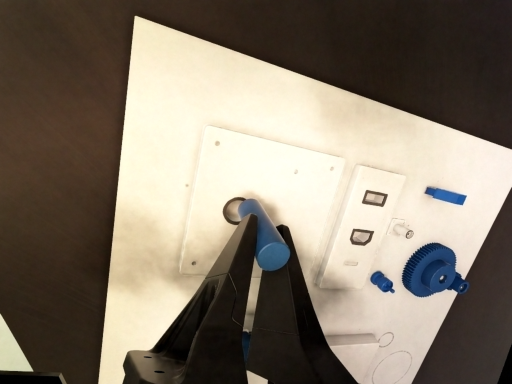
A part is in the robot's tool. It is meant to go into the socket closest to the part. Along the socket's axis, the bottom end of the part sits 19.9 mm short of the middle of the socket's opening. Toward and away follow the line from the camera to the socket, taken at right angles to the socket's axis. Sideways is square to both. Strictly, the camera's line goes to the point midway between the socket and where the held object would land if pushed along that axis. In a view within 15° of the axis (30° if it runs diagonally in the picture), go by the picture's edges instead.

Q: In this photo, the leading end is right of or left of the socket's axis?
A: Right
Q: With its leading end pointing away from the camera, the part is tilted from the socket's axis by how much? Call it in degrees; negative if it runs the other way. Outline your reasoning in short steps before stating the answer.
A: If it were straight, the part would be seen about 25° from end-on
It's seen about 30° from end-on
Its rear end leans 30 - 25 = 5° away from the camera, so its leading end points toward the camera
Final answer: -5
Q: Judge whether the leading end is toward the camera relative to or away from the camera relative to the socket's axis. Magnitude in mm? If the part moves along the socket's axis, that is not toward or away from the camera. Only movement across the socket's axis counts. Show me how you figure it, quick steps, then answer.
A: Leading end at [249, 209], socket at [237, 211]
Gap along the axis ≈ 19.9 mm
Pushed straight in, it lands at [243, 199]
Its miss has a component of 7.2 px toward the camera
Scale that way ≈ 1.26 px/mm
Offset = 7.2 / 1.26 = 5.7 mm
Final answer: Toward, 5.7 mm
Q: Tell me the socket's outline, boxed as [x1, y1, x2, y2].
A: [226, 200, 249, 222]
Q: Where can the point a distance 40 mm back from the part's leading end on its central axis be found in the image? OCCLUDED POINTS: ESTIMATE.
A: [268, 245]
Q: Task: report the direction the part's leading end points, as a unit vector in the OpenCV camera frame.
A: [-0.25, -0.38, 0.89]
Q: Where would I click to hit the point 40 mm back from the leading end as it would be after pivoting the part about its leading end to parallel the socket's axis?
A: [268, 238]
